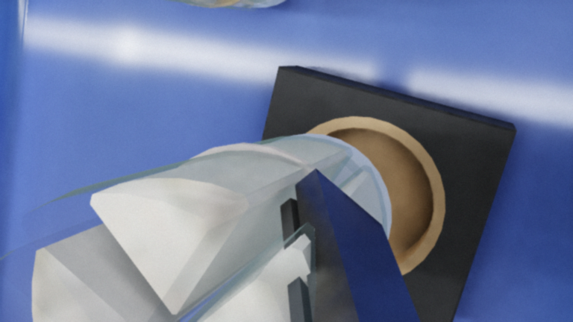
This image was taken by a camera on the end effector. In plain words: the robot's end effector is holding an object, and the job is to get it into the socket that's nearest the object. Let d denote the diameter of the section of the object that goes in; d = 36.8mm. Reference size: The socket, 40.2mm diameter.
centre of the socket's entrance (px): (356, 202)
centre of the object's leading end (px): (313, 210)
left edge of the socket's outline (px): (285, 197)
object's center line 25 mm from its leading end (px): (278, 241)
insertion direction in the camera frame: [0.30, -0.15, 0.94]
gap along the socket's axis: 24.3 mm
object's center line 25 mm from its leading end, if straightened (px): (280, 240)
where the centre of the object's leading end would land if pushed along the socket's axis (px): (337, 189)
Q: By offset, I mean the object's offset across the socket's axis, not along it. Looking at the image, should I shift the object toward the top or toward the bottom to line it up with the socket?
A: Shift it toward the bottom of the image.
